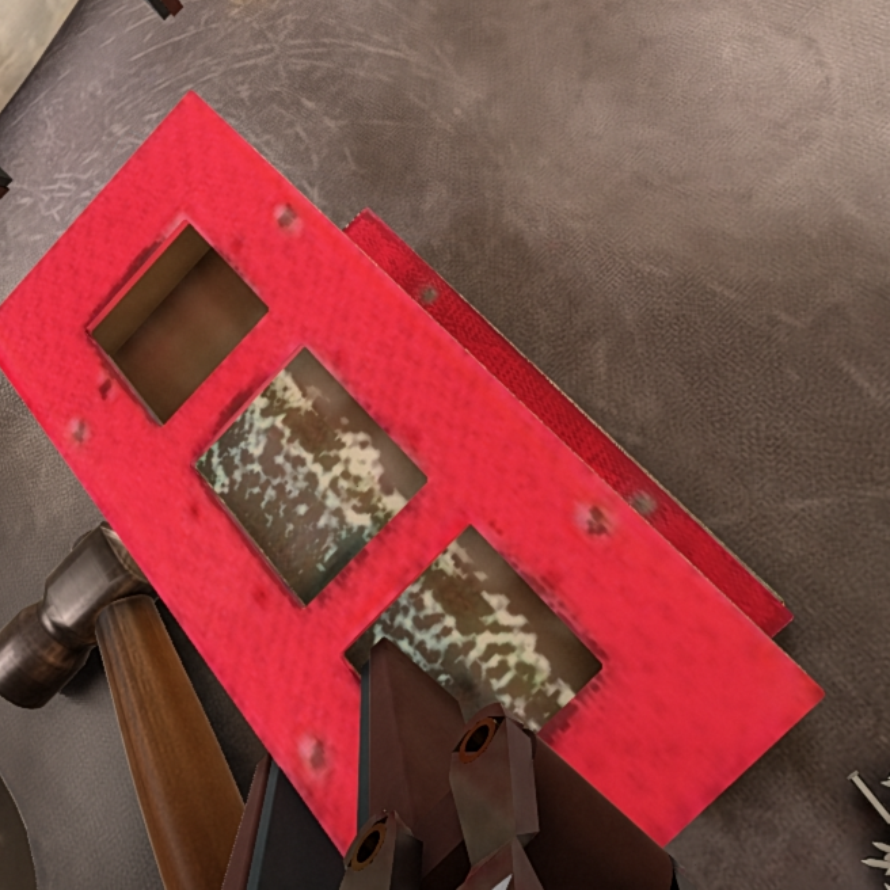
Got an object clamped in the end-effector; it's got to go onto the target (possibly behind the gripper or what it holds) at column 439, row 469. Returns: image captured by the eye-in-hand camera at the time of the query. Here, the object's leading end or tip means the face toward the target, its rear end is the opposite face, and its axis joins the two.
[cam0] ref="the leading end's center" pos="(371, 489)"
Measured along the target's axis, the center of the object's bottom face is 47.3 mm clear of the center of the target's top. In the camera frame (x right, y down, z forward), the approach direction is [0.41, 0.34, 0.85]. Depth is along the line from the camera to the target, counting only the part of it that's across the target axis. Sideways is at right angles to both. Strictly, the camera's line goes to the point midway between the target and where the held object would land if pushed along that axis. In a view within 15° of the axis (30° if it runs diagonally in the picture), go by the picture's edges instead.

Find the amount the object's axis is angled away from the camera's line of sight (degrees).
22.0 degrees
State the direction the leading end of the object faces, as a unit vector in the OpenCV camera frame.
[0.36, 0.22, 0.90]
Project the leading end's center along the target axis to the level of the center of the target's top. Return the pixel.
(438, 525)
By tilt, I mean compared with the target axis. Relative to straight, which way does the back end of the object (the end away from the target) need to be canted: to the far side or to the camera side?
Far side
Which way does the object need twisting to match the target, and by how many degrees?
Clockwise, 1.5°
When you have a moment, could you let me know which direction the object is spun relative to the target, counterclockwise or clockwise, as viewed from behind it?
Counterclockwise
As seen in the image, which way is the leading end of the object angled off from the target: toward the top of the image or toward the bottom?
top
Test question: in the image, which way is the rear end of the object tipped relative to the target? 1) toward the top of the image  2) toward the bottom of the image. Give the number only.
2
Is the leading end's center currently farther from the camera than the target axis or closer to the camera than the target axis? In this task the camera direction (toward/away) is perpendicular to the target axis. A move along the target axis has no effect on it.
Closer
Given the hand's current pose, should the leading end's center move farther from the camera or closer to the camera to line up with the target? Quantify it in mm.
Farther, 9 mm
